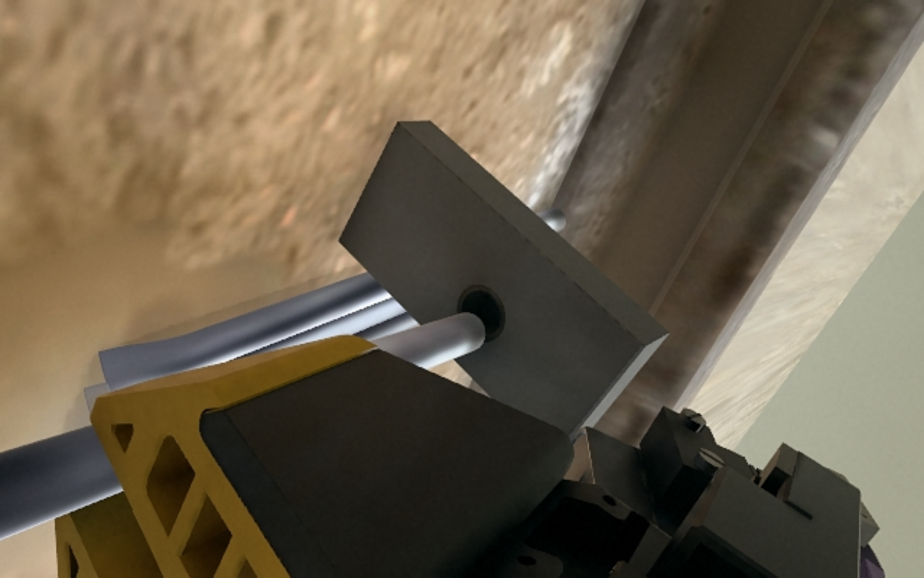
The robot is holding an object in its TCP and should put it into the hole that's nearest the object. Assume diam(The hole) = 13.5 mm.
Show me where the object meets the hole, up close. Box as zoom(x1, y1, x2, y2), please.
zoom(340, 240, 530, 430)
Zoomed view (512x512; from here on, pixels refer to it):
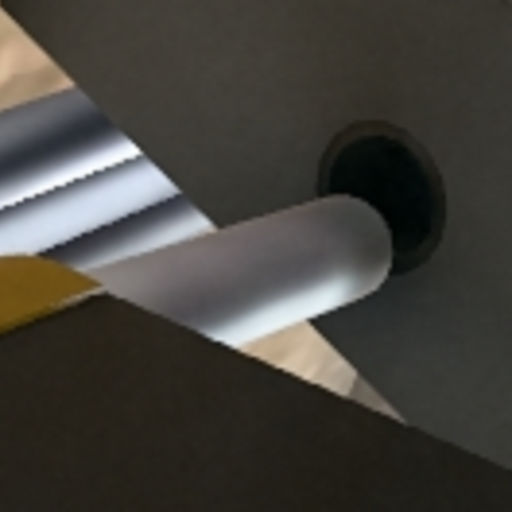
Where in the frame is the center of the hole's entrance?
(380, 197)
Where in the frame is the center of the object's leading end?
(345, 247)
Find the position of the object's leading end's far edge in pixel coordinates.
(301, 262)
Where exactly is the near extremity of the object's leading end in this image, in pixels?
(389, 231)
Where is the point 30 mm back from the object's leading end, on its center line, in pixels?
(201, 297)
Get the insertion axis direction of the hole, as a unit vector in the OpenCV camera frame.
[0.59, -0.18, 0.79]
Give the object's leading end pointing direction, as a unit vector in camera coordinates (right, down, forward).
[0.46, -0.11, 0.88]
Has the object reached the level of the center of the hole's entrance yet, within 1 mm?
Yes
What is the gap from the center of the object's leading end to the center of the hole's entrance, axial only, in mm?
1 mm
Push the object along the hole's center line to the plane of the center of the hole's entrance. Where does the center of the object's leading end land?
(350, 245)
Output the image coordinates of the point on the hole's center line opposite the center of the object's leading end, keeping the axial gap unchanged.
(374, 199)
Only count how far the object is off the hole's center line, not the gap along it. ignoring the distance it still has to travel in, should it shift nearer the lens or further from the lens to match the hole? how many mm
nearer the lens, 6 mm
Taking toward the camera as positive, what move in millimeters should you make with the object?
6 mm
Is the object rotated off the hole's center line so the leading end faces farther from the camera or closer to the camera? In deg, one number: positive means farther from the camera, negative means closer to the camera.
9
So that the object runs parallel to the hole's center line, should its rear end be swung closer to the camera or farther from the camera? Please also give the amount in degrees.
Farther, 9 degrees
